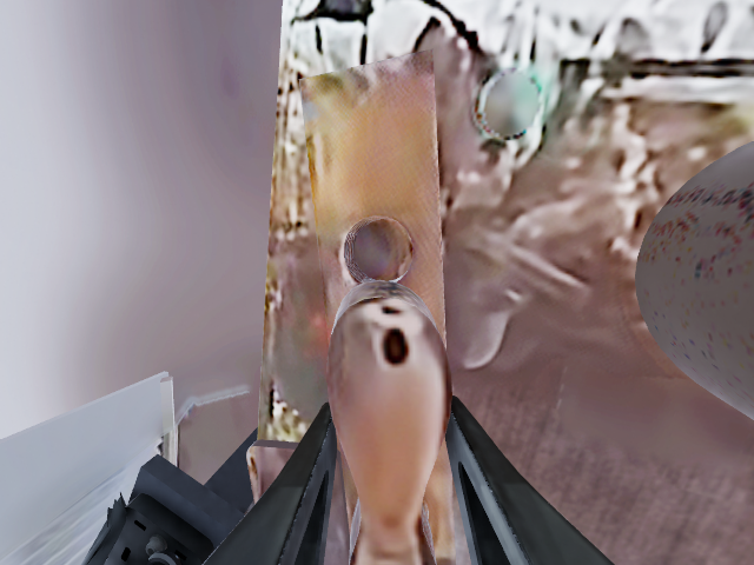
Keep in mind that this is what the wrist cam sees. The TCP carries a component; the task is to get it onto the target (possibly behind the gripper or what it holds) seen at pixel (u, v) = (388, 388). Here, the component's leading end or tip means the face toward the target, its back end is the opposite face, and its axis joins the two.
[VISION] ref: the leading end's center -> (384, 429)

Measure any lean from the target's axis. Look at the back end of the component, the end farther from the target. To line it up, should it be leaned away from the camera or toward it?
Away

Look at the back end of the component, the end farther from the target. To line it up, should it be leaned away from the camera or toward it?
Away

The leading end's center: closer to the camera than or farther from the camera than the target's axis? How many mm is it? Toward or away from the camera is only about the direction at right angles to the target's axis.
1 mm closer

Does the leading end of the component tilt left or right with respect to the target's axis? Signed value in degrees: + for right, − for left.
-9

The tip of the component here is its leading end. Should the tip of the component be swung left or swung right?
It should be swung right.

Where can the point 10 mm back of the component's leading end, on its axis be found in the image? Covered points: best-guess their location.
(384, 448)

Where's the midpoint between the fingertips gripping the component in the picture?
(390, 409)

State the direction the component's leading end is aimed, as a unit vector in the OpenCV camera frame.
[0.03, -0.15, 0.99]

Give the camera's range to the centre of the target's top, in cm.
14.5 cm

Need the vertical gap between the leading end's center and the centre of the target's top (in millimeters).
29

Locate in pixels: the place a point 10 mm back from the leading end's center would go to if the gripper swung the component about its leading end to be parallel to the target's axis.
(380, 448)

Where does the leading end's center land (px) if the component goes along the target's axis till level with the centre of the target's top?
(394, 388)
